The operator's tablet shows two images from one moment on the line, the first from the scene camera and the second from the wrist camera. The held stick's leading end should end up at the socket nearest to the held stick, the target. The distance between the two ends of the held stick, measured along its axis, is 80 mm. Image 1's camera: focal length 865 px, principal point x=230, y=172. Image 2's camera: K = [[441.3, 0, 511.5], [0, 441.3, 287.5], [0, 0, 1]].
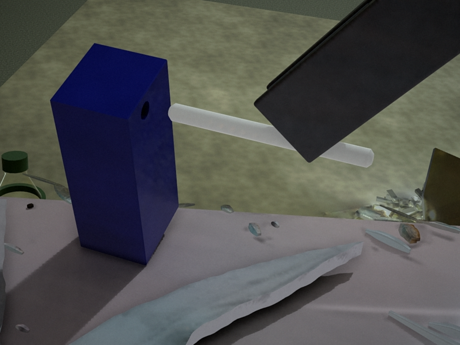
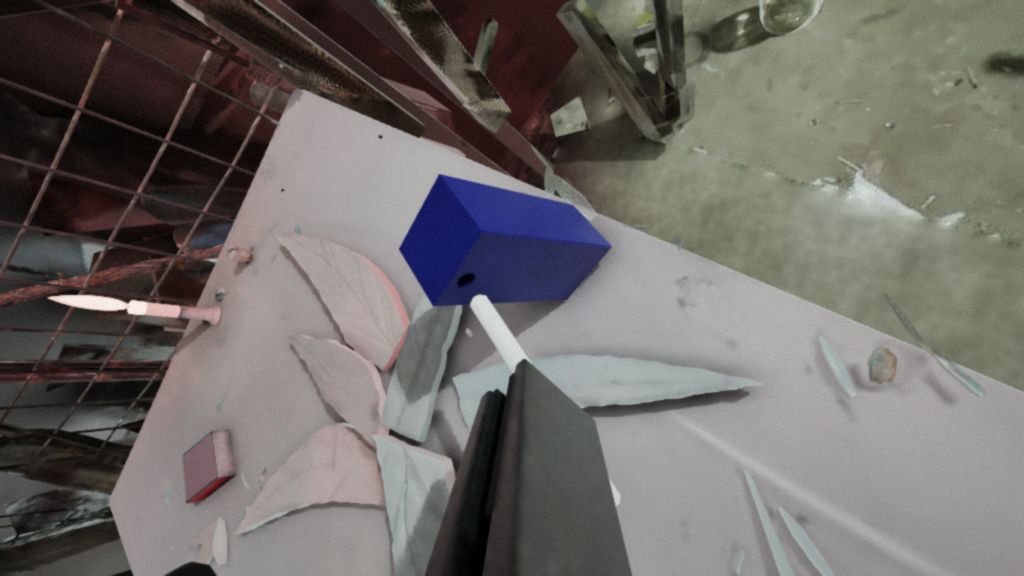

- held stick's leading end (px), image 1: x=170, y=111
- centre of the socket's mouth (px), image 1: x=145, y=110
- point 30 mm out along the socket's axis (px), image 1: x=216, y=128
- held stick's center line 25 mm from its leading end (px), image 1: x=230, y=125
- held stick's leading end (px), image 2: x=476, y=298
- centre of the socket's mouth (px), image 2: x=466, y=280
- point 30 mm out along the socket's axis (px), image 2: x=506, y=341
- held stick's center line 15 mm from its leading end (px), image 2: x=497, y=329
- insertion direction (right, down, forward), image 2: [-0.52, -0.71, 0.47]
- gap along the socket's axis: 10 mm
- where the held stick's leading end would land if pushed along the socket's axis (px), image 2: x=463, y=278
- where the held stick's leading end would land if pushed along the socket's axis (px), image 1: x=145, y=105
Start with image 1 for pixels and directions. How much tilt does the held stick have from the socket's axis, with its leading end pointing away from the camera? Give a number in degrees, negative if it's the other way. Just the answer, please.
1
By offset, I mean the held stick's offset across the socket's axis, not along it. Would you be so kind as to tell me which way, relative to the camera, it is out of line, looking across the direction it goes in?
Toward the camera
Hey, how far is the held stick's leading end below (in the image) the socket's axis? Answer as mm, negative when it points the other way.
-2
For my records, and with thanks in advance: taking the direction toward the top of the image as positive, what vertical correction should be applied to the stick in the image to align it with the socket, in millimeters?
-2 mm
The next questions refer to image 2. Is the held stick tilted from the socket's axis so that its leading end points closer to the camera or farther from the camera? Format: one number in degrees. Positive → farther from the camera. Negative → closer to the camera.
0
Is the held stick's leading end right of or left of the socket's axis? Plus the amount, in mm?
0 mm
